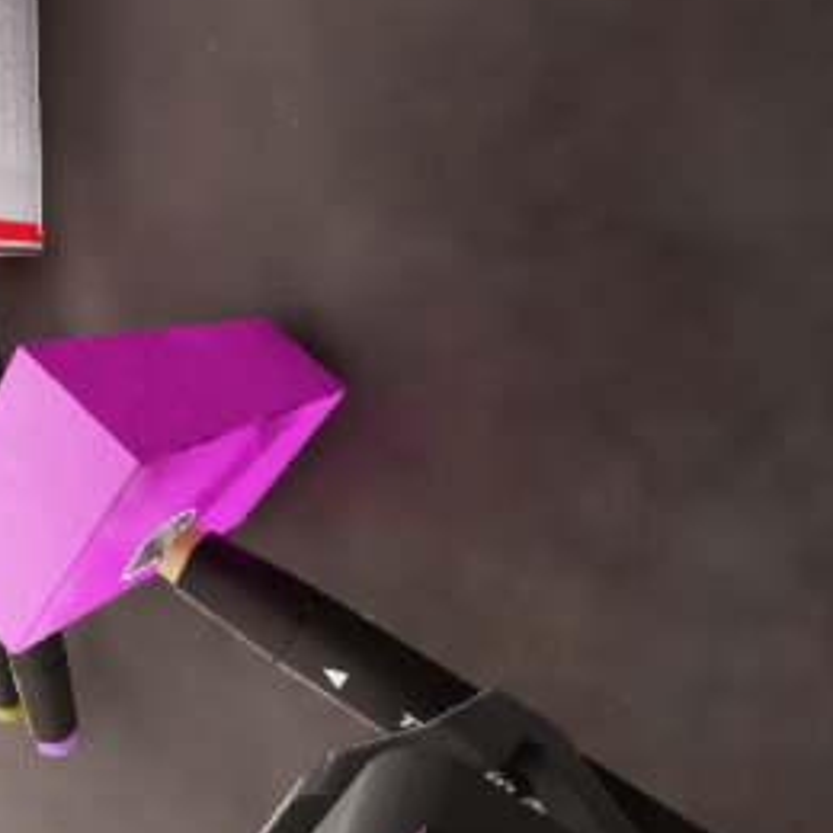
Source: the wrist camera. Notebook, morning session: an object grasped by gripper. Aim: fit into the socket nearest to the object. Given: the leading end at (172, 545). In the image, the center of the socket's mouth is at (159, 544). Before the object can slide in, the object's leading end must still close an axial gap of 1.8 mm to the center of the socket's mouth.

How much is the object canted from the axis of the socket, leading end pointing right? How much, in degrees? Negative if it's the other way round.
-12
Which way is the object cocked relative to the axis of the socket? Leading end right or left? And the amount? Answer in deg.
left, 12 degrees
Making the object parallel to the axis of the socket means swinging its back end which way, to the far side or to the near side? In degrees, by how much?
0 degrees
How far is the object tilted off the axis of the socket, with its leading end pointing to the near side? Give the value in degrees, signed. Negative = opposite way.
0
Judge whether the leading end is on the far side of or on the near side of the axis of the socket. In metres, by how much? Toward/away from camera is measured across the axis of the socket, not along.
Unclear from this view: probably between 0.0100 m to the near side and 0.0030 m to the far side. A closer look or another angle would help.
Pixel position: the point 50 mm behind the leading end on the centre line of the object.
(389, 684)
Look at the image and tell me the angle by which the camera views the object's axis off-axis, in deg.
78 degrees
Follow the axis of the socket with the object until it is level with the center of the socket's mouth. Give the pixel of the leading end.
(166, 539)
